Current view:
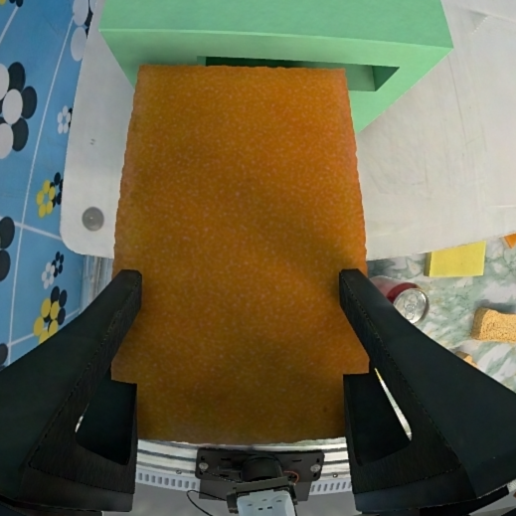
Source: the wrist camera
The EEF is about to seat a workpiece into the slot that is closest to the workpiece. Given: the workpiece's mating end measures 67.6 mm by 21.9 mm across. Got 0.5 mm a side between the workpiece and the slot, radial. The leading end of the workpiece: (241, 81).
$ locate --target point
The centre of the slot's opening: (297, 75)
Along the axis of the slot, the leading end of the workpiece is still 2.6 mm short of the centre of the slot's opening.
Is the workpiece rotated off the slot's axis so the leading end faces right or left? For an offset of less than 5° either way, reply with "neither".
neither
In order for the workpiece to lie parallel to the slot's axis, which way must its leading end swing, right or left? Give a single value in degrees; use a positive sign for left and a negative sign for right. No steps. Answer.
-1
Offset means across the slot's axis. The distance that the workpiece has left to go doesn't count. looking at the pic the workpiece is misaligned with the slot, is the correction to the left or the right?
to the right
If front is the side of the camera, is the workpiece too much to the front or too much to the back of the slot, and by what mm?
Too much to the front, 1 mm.
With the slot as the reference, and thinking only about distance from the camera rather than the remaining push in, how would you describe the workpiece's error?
Closer to the camera than the target
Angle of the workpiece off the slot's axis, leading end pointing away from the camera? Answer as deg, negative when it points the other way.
5
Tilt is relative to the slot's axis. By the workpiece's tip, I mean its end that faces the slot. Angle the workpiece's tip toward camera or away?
toward
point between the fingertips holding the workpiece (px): (240, 272)
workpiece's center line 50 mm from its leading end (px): (239, 231)
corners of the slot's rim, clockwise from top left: (196, 55), (400, 66), (376, 91), (201, 84)
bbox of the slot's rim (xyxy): [196, 55, 400, 91]
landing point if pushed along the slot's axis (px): (241, 74)
